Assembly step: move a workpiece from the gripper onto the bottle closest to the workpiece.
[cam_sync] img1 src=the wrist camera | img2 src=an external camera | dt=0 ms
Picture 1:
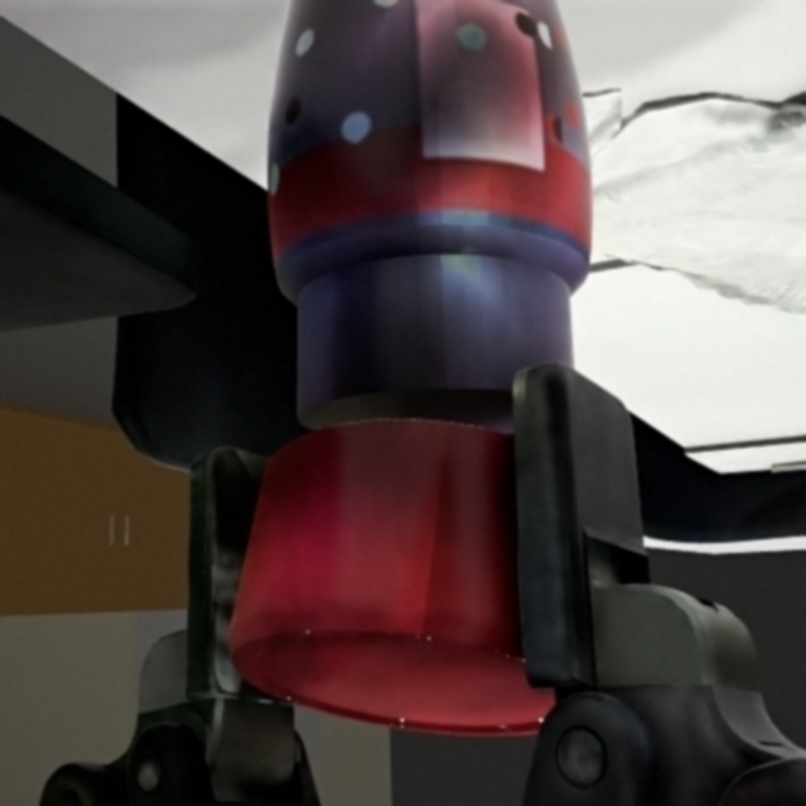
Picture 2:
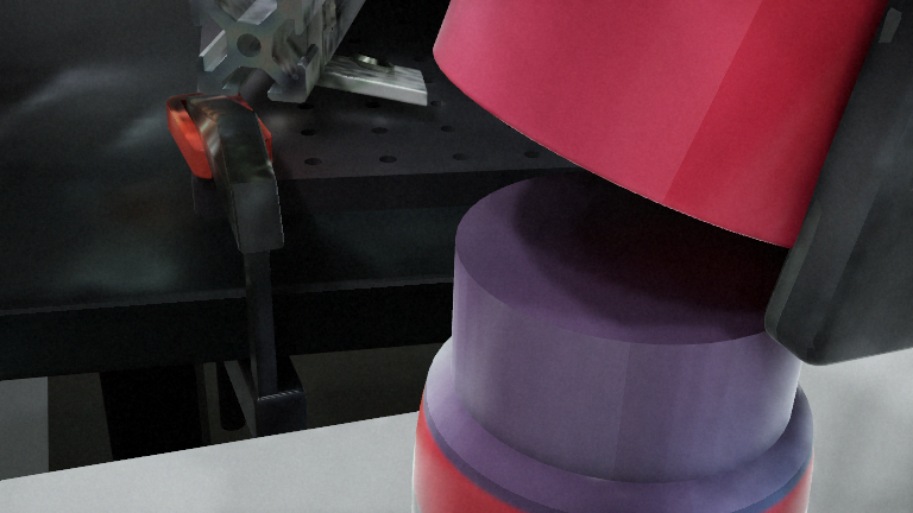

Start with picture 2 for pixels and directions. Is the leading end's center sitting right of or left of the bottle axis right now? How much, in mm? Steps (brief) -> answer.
Leading end at (648, 138), bottle at (635, 244)
Gap along the axis ≈ 12.9 mm
Pushed straight on, it lands at (635, 239)
Its miss has a component of 0.7 px left
Scale that way ≈ 8.66 px/mm
Offset = 0.7 / 8.66 = 0.1 mm
Answer: Left, 0.1 mm
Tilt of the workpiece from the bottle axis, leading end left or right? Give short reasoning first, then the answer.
Leading end at (648, 138)
10 mm back along its center line: (688, 55)
If it were straight, that would be at (660, 52)
The difference has a component of 28.6 px right
At about 9.44 px/mm, that's 28.6 / 9.44 = 3.0 mm
Its tail end leans asin(3.0 / 10) = 17° that way, so its leading end points left
Answer: Left
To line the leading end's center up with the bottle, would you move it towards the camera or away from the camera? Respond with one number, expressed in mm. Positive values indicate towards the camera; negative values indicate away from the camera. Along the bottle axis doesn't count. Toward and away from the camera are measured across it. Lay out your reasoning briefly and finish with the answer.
Picture 2: leading end at (648, 138), bottle at (635, 244)
Picture 1: leading end at (433, 505), bottle at (437, 419)
Let g be the gap along the axis, d the offset away from picture 2's camera, and s the offset to the right in picture 2
s ≈ -0.1 mm
In picture 2 it looks 11.9 mm out along the axis: 0.88 g + 0.47 d = 11.9
In picture 1 it looks -1.1 mm across the axis (right is positive): -0.99 d + 0.1 s = -1.1
Solving: g = 12.9 mm, d = 1.1 mm
Answer: +1.1
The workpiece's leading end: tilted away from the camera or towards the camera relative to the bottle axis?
Towards
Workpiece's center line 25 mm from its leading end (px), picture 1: (412, 675)
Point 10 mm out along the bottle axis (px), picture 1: (440, 485)
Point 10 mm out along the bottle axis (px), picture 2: (645, 166)
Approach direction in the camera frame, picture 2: [-0.03, 0.87, 0.50]
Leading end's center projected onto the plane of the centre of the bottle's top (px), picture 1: (430, 419)
